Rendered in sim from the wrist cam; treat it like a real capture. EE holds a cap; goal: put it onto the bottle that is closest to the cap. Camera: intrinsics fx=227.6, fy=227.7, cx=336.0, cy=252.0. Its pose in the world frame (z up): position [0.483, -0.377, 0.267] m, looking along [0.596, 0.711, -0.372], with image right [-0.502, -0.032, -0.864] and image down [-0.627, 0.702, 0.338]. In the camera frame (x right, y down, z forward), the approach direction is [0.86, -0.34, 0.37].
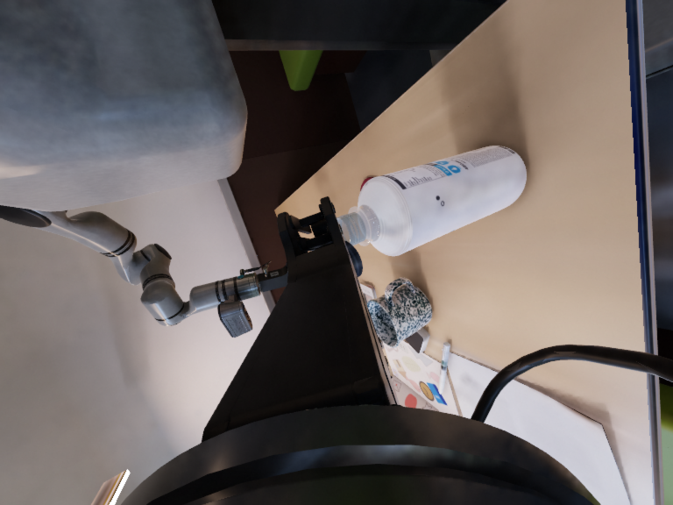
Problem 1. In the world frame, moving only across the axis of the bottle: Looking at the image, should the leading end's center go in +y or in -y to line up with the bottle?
-y
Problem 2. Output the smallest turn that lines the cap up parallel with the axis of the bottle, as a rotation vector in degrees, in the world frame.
[-3, 9, 0]
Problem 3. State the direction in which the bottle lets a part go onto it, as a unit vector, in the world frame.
[0.00, 0.00, -1.00]
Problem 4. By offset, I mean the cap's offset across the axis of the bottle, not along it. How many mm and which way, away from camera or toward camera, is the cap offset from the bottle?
5 mm toward the camera.
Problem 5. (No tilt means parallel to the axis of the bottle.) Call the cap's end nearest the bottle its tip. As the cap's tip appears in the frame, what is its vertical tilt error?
Tip tilted up
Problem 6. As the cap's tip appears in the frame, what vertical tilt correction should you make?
Tip tilted down
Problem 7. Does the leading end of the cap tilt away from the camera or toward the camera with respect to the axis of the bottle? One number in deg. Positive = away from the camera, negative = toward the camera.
7.9
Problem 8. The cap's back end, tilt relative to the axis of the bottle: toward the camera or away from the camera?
toward
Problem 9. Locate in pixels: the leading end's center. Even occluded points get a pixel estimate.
(348, 258)
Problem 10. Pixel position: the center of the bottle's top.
(341, 232)
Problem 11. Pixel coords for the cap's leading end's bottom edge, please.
(357, 277)
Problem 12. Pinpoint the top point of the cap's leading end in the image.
(340, 240)
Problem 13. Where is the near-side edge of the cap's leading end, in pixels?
(360, 255)
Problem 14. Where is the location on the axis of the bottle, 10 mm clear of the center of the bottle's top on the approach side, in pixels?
(330, 236)
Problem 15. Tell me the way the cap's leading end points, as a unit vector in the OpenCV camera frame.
[0.77, -0.40, 0.49]
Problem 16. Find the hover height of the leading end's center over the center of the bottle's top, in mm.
4
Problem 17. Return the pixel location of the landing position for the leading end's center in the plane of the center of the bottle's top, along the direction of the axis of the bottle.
(353, 256)
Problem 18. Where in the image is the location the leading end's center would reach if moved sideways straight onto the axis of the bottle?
(336, 234)
